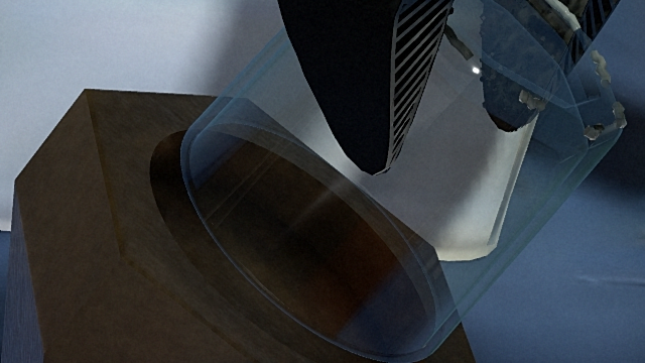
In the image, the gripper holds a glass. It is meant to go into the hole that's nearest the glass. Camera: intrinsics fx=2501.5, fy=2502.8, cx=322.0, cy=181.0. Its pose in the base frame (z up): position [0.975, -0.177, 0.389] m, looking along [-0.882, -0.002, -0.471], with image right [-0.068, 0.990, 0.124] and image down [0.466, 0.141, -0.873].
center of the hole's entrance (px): [293, 251]
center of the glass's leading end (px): [314, 237]
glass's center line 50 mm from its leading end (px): [454, 82]
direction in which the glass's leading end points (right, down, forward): [-0.60, 0.67, 0.43]
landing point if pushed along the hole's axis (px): [291, 263]

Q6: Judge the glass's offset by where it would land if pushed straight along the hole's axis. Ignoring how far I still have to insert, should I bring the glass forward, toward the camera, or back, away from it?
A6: I should bring it back.

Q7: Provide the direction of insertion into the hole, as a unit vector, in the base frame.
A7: [0.00, -0.48, -0.88]

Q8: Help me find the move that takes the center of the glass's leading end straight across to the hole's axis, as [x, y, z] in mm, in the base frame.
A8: [-5.3, -0.2, 0.1]

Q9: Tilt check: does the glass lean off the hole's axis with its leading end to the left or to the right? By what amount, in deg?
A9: left, 2°

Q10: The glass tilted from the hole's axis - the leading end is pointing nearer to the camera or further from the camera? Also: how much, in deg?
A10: further, 1°

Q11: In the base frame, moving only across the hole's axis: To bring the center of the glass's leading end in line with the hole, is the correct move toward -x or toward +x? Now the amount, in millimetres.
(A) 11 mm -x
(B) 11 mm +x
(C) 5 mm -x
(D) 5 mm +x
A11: C
